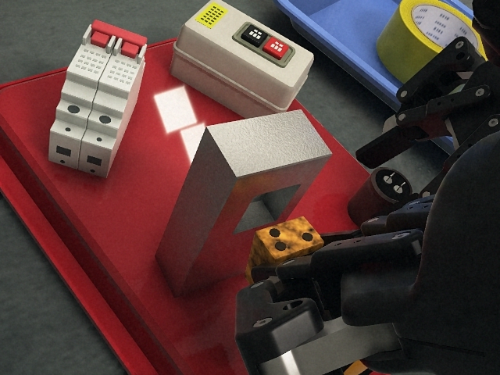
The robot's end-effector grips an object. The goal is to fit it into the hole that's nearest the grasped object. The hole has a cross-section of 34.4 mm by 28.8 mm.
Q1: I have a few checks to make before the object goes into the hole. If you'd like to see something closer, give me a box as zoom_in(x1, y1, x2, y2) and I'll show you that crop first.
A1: zoom_in(140, 75, 440, 375)
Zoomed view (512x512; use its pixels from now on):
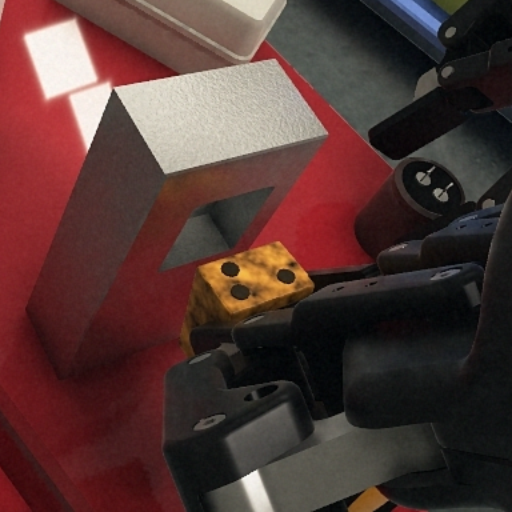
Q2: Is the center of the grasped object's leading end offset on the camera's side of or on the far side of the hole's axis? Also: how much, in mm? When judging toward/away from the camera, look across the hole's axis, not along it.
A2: 2 mm to the far side
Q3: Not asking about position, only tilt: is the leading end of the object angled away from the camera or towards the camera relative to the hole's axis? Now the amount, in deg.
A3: 13° away
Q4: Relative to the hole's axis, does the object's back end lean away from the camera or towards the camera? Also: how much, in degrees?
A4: 13° towards
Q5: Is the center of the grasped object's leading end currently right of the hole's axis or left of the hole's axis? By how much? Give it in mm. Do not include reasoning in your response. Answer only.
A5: 6 mm left
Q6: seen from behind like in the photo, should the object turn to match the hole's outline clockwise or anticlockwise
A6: clockwise
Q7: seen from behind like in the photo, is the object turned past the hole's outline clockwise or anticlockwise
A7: anticlockwise
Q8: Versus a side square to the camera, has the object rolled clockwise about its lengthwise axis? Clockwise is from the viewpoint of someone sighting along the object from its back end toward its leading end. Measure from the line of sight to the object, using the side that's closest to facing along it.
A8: yes
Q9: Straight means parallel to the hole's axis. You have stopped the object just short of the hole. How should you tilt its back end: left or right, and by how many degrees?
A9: Left, 6°
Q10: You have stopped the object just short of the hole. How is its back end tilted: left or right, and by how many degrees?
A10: Right, 6°
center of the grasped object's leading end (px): (227, 292)
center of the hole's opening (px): (215, 229)
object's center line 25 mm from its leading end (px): (276, 356)
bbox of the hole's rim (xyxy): [156, 184, 277, 273]
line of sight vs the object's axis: 60°
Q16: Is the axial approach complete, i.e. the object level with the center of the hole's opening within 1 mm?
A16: no
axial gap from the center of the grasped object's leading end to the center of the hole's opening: 17 mm
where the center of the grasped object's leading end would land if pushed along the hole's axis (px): (197, 242)
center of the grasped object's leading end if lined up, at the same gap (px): (245, 278)
